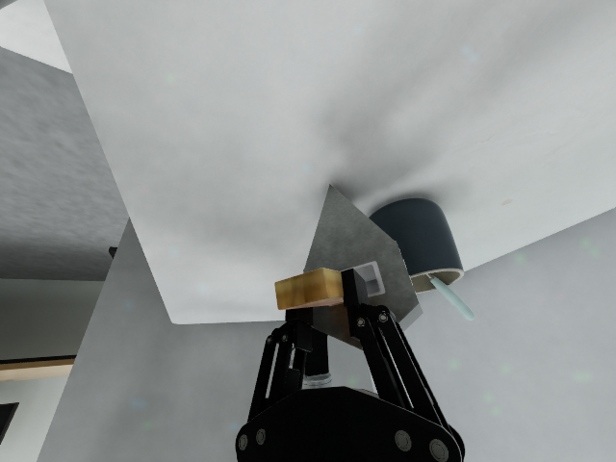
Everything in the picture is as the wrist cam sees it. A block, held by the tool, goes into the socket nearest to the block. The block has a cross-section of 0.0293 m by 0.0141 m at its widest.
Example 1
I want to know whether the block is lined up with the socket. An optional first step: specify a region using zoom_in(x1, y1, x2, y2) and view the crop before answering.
zoom_in(290, 200, 430, 340)
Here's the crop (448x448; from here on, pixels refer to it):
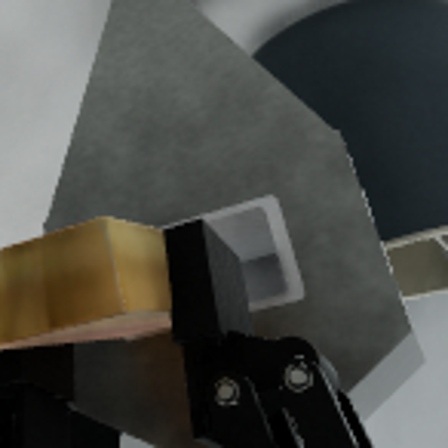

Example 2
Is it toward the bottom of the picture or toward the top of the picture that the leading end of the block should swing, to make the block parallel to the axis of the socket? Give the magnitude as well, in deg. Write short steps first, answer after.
Leading end at (171, 291)
50 mm back along its center line: (60, 287)
If it were straight, that would be at (69, 224)
The difference has a component of 58.9 px toward the bottom of the picture
At about 6.06 px/mm, that's 58.9 / 6.06 = 9.7 mm
Its back end leans asin(9.7 / 50) = 11° that way, so its leading end points toward the top of the picture
So: 11 degrees down

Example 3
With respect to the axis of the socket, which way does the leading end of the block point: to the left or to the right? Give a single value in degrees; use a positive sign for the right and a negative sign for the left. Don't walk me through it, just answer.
+3

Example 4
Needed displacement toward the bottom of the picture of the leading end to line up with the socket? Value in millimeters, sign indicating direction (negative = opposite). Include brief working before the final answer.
Leading end at (171, 291), socket at (199, 268)
Gap along the axis ≈ 3.4 mm
Pushed straight in, it lands at (176, 294)
Its miss has a component of 23.4 px toward the bottom of the picture
Scale that way ≈ 4.51 px/mm
Offset = 23.4 / 4.51 = 5.2 mm
So: -5.2
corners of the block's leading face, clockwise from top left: (106, 275), (225, 242), (244, 309), (119, 338)
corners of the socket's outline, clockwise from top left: (120, 246), (263, 205), (289, 293), (134, 330)
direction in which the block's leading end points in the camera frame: [0.49, 0.24, 0.84]
